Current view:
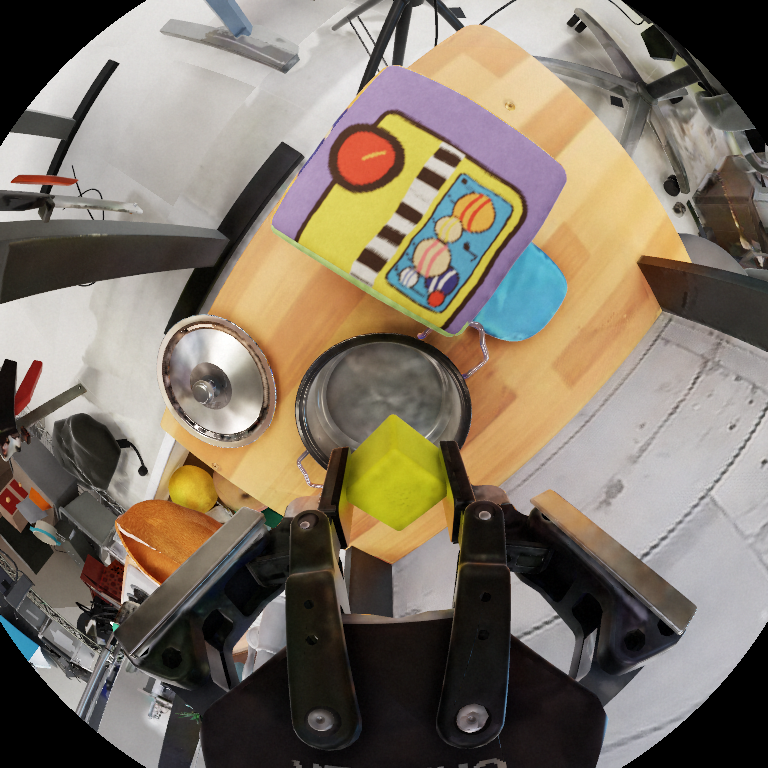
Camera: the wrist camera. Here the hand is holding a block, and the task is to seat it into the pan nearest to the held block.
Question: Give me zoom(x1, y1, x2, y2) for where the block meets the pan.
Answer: zoom(150, 230, 530, 610)
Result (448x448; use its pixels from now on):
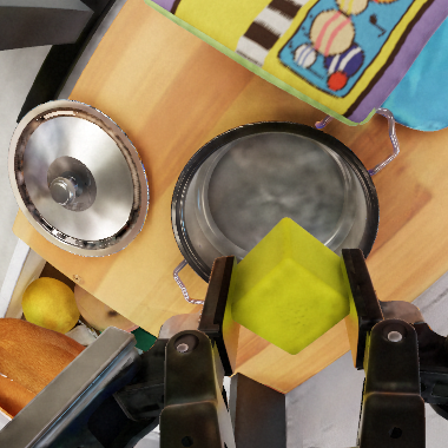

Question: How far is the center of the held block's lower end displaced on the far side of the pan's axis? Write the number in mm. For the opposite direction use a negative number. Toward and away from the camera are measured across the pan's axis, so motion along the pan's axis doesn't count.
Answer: -6.5

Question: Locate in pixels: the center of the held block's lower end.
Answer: [289, 262]

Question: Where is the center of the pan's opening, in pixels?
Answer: [274, 226]

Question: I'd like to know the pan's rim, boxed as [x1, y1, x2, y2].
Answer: [174, 125, 375, 303]

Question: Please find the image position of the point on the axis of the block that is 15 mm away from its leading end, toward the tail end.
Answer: [290, 287]

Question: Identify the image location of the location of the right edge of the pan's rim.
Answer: [375, 224]

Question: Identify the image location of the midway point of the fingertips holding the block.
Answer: [289, 269]

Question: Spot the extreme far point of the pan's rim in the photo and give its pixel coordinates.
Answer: [275, 303]

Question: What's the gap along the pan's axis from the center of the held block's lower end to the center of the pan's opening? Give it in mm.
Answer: 39.7 mm

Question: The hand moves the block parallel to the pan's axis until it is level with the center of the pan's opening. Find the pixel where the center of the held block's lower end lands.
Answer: [287, 213]

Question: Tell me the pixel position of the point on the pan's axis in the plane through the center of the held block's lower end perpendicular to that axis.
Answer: [273, 276]
